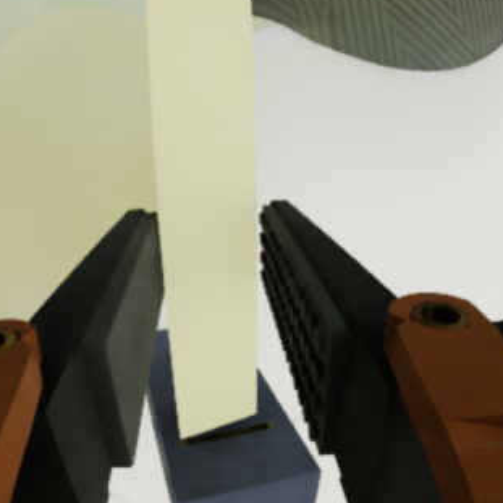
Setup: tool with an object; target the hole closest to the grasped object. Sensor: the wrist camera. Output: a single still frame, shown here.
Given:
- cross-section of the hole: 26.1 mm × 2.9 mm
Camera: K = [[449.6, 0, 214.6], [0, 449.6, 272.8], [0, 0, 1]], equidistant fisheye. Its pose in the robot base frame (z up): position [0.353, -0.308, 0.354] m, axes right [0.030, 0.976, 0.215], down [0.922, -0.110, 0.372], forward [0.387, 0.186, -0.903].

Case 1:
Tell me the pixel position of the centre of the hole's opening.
(227, 434)
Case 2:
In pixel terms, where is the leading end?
(219, 425)
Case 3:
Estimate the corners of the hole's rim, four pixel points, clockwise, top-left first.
(184, 439), (266, 422), (269, 428), (186, 445)
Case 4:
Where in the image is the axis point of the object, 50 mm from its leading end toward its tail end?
(212, 271)
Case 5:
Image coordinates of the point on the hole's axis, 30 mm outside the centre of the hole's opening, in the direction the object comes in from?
(226, 353)
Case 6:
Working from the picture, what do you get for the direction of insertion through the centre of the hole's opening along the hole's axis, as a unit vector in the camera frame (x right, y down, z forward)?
[0.03, 0.92, 0.39]
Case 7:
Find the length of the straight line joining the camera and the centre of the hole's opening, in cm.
14.0 cm
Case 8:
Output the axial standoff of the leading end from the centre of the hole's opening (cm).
0.3 cm
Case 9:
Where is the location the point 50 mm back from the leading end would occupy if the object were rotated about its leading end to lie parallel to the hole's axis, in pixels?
(213, 272)
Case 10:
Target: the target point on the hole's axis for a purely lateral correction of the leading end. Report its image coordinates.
(227, 426)
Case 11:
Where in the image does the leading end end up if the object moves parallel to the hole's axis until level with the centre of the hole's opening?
(219, 433)
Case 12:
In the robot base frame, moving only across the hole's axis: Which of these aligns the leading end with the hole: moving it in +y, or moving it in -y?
+y
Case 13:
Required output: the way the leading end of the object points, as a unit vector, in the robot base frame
[1.00, 0.01, 0.01]
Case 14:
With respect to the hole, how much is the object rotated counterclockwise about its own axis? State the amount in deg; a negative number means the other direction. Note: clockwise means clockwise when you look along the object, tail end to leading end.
11
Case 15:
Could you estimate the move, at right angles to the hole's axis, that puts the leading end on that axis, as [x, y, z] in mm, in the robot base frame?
[0.0, 2.5, 0.8]
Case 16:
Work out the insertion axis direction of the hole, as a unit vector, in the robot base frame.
[1.00, 0.00, 0.00]
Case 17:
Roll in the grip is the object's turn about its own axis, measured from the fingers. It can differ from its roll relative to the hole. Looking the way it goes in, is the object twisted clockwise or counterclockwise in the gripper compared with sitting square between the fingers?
It's twisted counterclockwise in the gripper.
